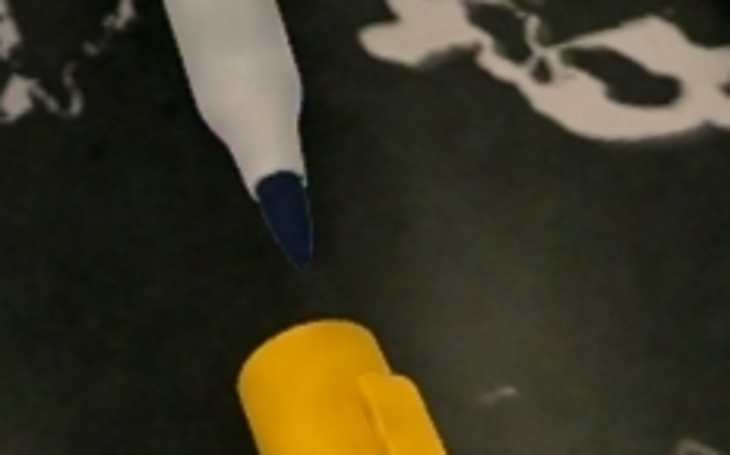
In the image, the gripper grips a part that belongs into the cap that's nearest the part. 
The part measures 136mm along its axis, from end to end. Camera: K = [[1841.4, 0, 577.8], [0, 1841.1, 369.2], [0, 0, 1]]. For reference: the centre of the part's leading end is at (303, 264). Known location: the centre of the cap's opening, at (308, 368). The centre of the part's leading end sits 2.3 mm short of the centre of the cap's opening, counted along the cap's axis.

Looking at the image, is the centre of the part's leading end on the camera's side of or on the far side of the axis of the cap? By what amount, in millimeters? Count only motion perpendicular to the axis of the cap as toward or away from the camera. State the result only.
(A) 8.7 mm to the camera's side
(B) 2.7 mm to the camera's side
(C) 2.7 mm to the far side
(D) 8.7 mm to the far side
A
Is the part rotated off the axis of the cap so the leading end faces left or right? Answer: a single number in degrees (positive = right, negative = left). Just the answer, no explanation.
-4
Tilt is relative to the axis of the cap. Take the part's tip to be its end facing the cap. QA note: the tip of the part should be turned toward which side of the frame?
Right
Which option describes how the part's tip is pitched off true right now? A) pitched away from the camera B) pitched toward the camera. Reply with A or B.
A
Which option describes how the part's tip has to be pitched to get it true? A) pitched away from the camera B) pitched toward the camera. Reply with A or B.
B
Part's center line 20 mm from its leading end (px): (240, 67)
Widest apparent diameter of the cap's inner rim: 126 px
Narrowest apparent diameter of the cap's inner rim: 73 px
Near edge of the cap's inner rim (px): (293, 333)
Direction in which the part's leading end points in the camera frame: [0.32, 0.79, -0.52]
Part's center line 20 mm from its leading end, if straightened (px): (224, 78)
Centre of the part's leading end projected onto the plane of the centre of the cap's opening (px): (313, 288)
